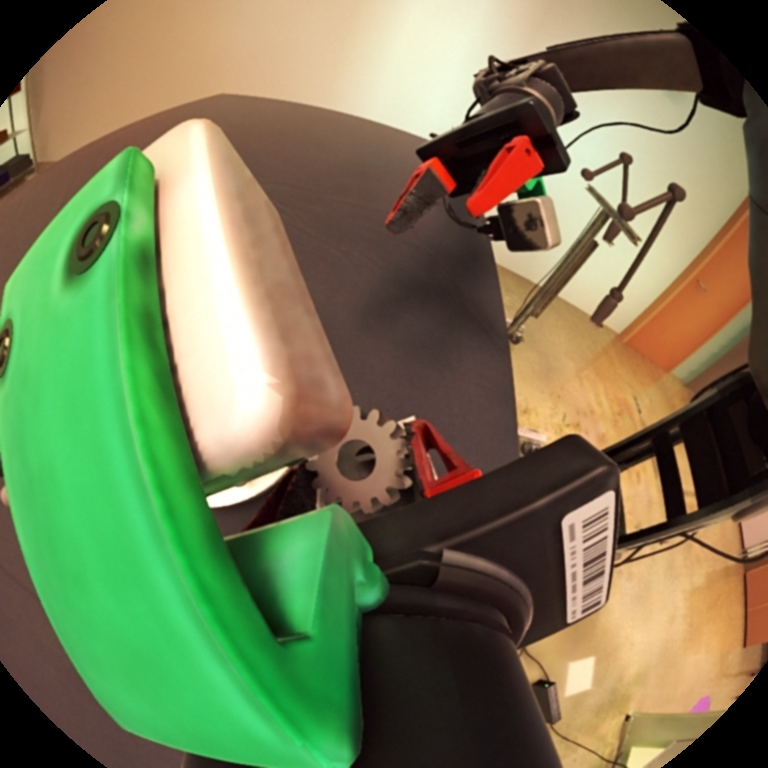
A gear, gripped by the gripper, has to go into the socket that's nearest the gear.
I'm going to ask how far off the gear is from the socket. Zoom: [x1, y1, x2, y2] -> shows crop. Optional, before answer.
[260, 360, 540, 640]
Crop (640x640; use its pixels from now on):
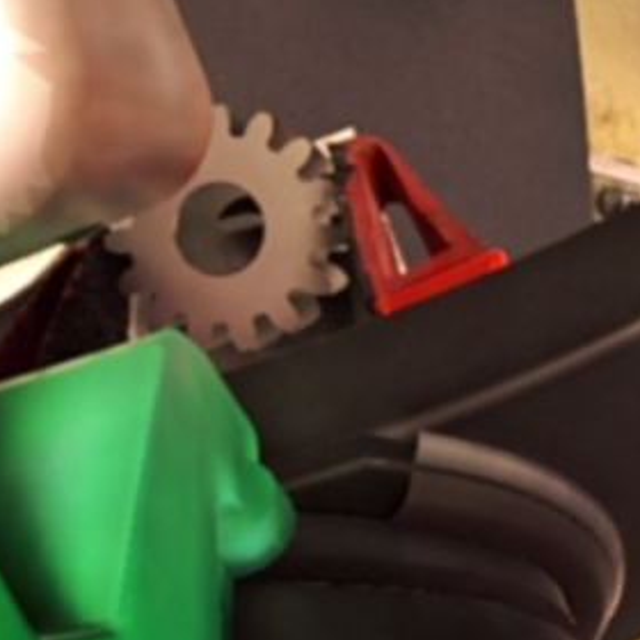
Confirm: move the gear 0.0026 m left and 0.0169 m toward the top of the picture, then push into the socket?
Not yet. That move goes the wrong way. Tilt the gear's rear end 6° toward the top of the picture, pivoting on its leading end. Move the gear 0.0026 m left and 0.0169 m toward the bottom of the picture. Then slide it straight in.
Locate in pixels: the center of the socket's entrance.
(247, 318)
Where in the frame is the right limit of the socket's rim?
(355, 317)
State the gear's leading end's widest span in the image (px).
210 px
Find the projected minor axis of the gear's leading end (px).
205 px
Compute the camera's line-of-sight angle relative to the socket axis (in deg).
15°
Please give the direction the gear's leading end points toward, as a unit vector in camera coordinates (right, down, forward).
[0.18, 0.26, 0.95]
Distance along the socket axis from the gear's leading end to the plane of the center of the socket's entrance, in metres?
Unclear from nearly end-on: probably 0.0020 to 0.0190 m. A look from the side would settle it.
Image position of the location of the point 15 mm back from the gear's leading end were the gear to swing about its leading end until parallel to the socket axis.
(232, 221)
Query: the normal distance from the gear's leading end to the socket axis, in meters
0.0171 m
